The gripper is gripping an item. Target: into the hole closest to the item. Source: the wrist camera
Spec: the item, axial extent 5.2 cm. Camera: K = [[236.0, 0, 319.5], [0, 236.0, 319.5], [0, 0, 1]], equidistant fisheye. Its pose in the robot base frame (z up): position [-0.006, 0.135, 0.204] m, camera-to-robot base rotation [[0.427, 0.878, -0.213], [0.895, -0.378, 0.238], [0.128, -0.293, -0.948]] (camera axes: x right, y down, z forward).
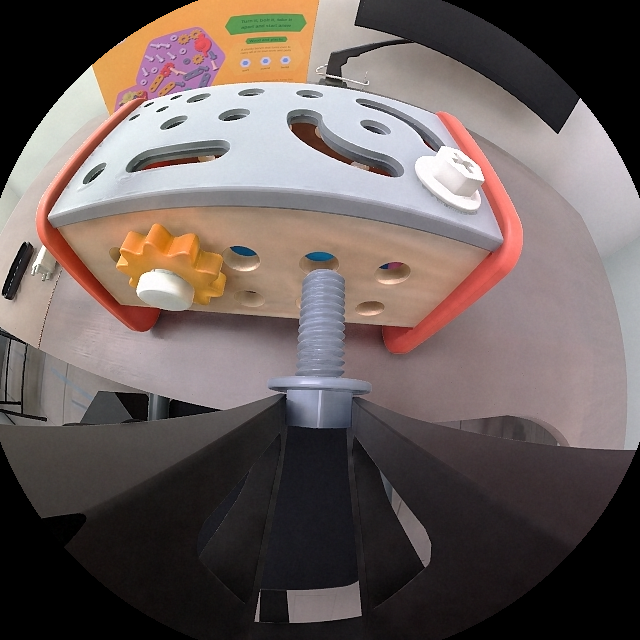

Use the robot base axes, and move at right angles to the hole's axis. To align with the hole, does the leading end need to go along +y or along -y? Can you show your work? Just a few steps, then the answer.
Move right ≈ -2.4 mm, along [0.44, 0.89, 0.13]
Move to the far side ≈ 9.1 mm, along [0.20, 0.04, -0.98]
y: -2.4 × 0.89 + 9.1 × 0.04 = -1.8 mm
=> -y
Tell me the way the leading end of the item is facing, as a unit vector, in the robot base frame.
[-0.88, 0.48, -0.08]
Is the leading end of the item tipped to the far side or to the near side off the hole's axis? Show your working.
If it were straight, the item would be seen about 53° from end-on
It's seen about 58° from end-on
Its rear end leans 58 - 53 = 5° to the far side, so its leading end points to the near side
=> Near side
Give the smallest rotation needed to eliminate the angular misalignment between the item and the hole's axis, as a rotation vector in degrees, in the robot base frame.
[-2, -4, 1]
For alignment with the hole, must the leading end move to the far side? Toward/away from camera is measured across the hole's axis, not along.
Yes
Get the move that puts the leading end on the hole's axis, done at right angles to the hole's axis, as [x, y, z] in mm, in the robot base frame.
[0.7, -1.8, -9.3]
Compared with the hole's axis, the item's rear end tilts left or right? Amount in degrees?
1 deg left
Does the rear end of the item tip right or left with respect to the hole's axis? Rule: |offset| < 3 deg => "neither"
neither
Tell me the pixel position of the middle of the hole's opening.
(319, 264)
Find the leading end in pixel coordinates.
(325, 278)
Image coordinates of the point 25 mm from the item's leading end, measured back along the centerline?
(322, 342)
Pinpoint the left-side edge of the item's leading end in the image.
(305, 277)
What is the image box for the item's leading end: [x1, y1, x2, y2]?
[305, 267, 344, 287]
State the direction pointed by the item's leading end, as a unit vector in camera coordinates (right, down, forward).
[0.04, -0.93, 0.37]
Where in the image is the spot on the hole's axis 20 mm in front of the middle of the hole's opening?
(318, 304)
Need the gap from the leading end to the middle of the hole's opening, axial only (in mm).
14.0
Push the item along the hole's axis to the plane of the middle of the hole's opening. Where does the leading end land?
(325, 250)
